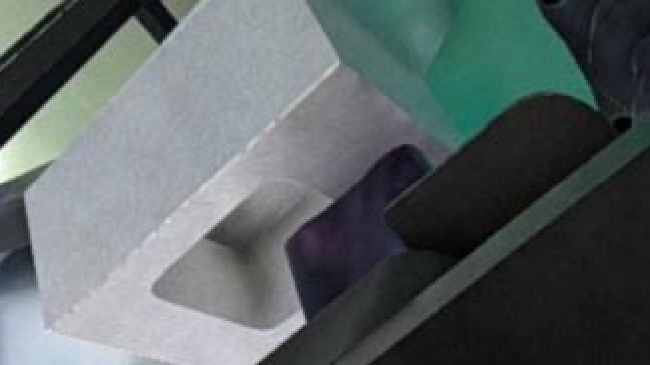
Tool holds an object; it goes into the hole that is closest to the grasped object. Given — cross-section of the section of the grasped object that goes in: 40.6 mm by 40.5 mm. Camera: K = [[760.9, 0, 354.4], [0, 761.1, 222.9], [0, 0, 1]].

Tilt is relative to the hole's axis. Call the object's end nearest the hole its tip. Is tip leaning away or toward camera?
away
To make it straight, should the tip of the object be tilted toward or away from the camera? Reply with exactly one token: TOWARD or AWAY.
TOWARD
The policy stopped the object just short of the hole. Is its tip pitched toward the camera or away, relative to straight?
Its tip is pitched away from the camera.
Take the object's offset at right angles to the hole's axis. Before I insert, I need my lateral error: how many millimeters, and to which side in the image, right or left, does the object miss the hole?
27.6 mm, right
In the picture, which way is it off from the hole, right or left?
right
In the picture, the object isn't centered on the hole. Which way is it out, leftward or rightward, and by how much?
Rightward, 27.6 mm
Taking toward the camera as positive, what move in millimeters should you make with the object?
-2.6 mm
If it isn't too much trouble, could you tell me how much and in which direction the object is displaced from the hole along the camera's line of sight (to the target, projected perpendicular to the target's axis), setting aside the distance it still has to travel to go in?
2.6 mm toward the camera
